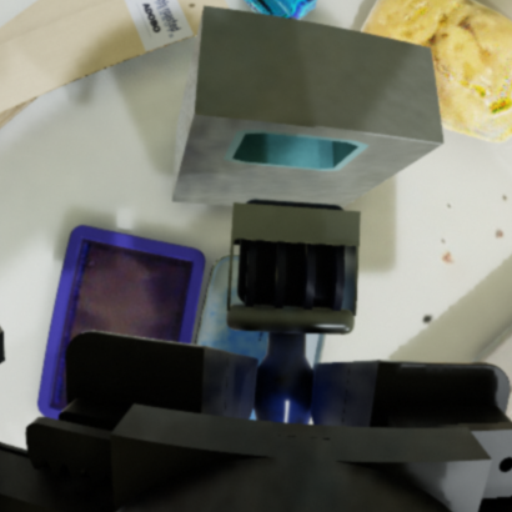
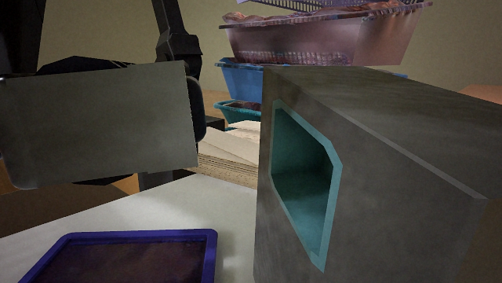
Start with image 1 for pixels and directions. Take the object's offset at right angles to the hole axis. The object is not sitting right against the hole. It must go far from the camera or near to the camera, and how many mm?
Far from the camera, by 21.3 mm.

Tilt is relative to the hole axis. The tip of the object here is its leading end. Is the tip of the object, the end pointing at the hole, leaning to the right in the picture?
Yes

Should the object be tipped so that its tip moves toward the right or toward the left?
Its tip should move toward the left.

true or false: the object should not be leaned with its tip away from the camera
false
